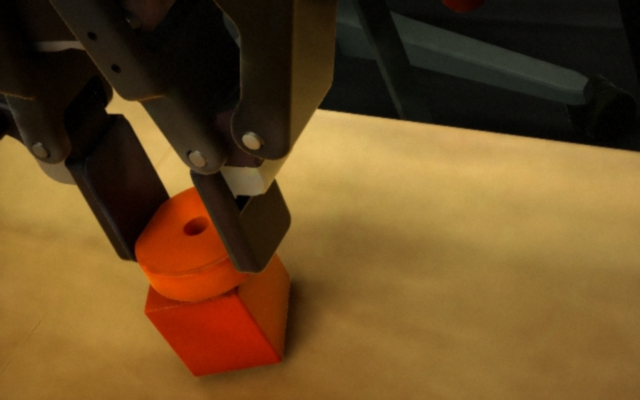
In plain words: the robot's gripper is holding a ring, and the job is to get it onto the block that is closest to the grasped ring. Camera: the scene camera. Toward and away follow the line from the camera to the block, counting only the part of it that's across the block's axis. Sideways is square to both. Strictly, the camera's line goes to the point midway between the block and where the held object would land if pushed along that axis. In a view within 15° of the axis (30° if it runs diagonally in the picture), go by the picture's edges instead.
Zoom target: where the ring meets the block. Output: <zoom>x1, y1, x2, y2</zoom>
<zoom>70, 160, 310, 400</zoom>
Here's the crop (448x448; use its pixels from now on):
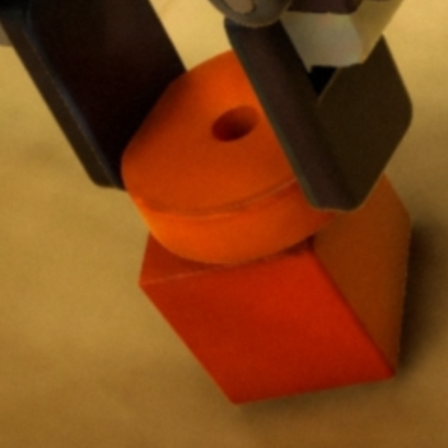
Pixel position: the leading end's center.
[263, 171]
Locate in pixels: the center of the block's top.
[236, 181]
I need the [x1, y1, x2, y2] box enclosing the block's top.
[134, 82, 333, 285]
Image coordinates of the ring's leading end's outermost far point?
[220, 110]
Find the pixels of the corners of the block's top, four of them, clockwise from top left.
[167, 119], [333, 82], [311, 250], [134, 285]
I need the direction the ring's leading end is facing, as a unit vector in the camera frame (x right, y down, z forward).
[0.31, 0.72, 0.62]
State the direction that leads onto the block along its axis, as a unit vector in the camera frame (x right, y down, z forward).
[0.35, 0.66, 0.67]
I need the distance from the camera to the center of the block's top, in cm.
32.9 cm
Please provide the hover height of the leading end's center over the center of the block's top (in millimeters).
1.8 mm
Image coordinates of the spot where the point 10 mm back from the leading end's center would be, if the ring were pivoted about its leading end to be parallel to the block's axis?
[234, 128]
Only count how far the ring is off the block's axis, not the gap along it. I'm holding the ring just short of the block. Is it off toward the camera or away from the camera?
It's off toward the camera.
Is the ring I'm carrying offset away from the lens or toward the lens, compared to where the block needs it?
It's offset toward the lens.
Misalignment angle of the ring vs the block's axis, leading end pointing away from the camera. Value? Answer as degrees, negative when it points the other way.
-3
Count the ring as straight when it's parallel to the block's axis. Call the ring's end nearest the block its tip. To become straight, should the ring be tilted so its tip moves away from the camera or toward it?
It should be tilted so its tip moves away from the camera.
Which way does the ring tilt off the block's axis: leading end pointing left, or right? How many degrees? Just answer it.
left, 4 degrees
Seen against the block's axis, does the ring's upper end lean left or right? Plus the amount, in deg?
right, 4 degrees
